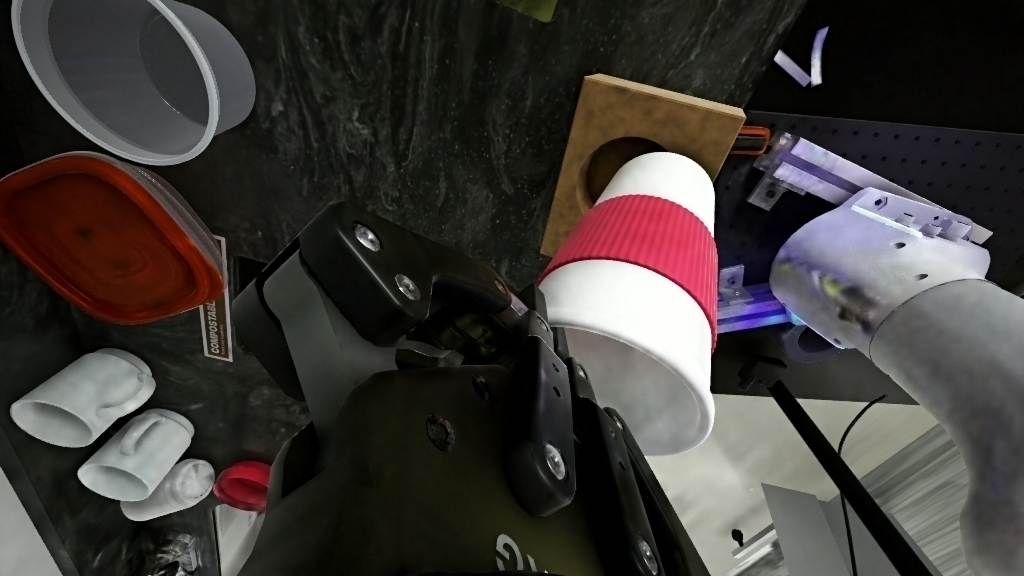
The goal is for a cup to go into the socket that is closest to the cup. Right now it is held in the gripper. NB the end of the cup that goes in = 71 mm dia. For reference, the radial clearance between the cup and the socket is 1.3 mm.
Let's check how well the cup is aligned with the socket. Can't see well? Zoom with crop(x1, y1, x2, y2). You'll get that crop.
crop(450, 70, 800, 420)
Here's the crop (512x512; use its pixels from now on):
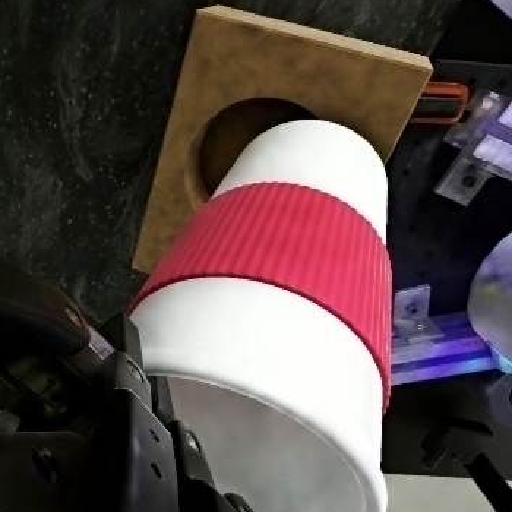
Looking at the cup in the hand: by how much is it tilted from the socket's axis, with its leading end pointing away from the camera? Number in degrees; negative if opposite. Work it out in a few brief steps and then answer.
If it were straight, the cup would be seen about 18° from end-on
It's seen about 31° from end-on
Its rear end leans 31 - 18 = 13° away from the camera, so its leading end points towards the camera
So: -13
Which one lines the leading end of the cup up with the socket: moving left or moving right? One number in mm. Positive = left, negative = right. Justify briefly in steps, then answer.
Leading end at (305, 188), socket at (258, 177)
Gap along the axis ≈ 7.7 mm
Pushed straight in, it lands at (307, 183)
Its miss has a component of 46.6 px right
Scale that way ≈ 2.13 px/mm
Offset = 46.6 / 2.13 = 21.9 mm
So: 21.9
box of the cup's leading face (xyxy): [232, 118, 386, 247]
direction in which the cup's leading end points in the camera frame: [0.42, -0.66, 0.63]
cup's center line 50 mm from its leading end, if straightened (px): (291, 226)
